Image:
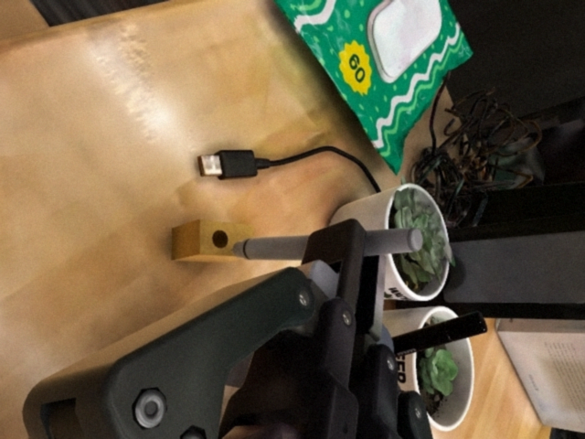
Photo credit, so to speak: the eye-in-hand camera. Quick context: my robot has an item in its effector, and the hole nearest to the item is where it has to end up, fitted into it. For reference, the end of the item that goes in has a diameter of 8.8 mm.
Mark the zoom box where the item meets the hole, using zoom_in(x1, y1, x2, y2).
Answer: zoom_in(180, 210, 280, 310)
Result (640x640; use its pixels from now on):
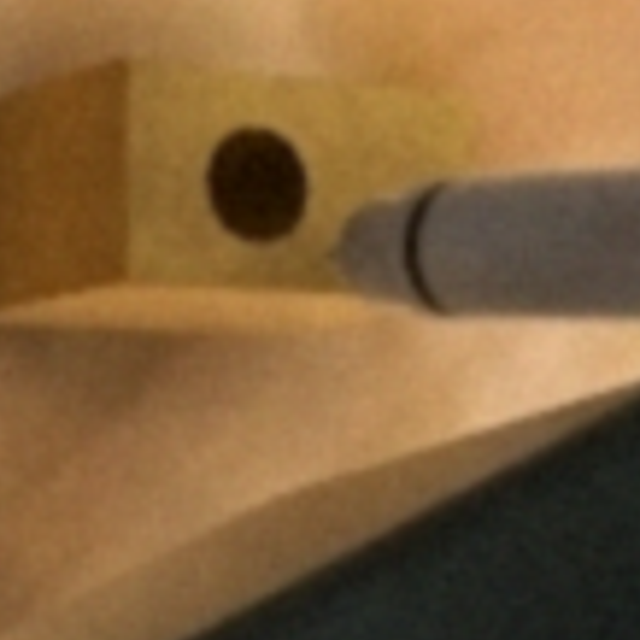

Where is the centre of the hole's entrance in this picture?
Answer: [257, 184]

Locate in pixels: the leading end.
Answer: [327, 255]

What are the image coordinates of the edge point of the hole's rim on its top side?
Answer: [245, 126]

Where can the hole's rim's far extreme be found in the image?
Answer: [306, 174]

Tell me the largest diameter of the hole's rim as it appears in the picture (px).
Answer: 119 px

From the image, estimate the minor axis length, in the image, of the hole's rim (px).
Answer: 99 px

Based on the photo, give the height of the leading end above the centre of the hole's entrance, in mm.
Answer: 4 mm

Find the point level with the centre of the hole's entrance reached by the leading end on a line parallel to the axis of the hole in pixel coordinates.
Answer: [298, 261]

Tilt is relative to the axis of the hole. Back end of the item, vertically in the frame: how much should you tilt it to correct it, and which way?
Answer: 5°, up

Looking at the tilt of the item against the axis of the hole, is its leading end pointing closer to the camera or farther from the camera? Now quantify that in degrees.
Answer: closer, 1 deg

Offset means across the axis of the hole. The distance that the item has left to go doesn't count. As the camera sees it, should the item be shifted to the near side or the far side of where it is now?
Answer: the near side

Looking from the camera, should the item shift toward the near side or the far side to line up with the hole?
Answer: Near side
